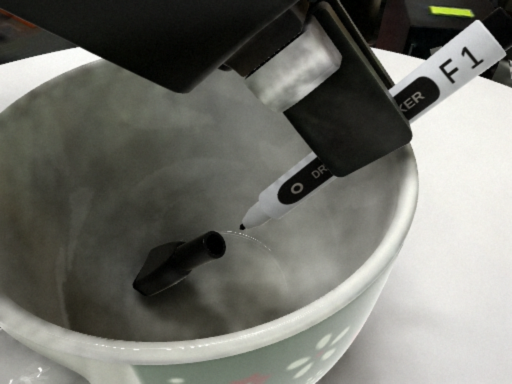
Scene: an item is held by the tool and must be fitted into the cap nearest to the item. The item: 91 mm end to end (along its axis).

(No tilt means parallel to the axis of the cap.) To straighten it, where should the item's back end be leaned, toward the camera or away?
It should be leaned toward the camera.
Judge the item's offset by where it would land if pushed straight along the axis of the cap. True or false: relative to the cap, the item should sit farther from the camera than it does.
False
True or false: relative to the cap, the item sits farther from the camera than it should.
True
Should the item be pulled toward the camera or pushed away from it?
pulled
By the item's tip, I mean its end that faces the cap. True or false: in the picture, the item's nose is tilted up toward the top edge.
False
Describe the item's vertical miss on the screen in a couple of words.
Too far up
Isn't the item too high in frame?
Yes
